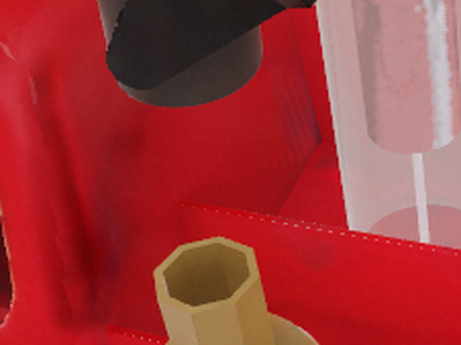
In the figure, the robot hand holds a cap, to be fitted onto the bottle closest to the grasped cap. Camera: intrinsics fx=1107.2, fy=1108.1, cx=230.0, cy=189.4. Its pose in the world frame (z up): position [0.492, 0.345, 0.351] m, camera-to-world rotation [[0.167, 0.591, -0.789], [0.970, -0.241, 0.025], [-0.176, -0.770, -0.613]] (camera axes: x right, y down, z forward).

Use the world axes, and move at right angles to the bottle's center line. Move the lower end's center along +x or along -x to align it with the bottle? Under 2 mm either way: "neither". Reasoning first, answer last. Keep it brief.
Move right ≈ -5.1 mm, along [0.00, 1.00, 0.00]
Move farther from the camera ≈ -8.5 mm, along [-1.00, 0.00, 0.00]
x: -5.1 × 0.0 + -8.5 × -1.0 = 8.5 mm
Answer: +x

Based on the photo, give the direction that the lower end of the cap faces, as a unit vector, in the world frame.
[-0.04, -0.05, -1.00]

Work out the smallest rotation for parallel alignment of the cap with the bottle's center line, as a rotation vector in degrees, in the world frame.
[3, -2, 0]

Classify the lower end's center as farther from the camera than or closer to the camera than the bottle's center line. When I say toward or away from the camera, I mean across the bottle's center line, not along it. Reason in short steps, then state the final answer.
Lower end at [189, 66], bottle at [206, 274]
Gap along the axis ≈ 32.5 mm
Pushed straight on, it lands at [228, 232]
Its miss has a component of 34.8 px farther from the camera
Scale that way ≈ 4.08 px/mm
Offset = 34.8 / 4.08 = 8.5 mm
Answer: farther

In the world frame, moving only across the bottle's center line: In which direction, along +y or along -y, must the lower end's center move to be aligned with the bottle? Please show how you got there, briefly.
Move right ≈ -5.1 mm, along [0.00, 1.00, 0.00]
Move farther from the camera ≈ -8.5 mm, along [-1.00, 0.00, 0.00]
y: -5.1 × 1.0 + -8.5 × 0.0 = -5.1 mm
Answer: -y

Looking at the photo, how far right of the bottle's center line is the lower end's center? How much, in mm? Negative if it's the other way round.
5.1

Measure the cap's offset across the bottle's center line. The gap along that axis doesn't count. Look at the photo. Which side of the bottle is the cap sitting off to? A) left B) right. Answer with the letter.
B

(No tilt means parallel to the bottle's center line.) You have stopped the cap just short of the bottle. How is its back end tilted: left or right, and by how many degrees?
Right, 3°

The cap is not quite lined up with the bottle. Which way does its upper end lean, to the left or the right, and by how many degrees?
To the right, 3°
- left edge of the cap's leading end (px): [115, 81]
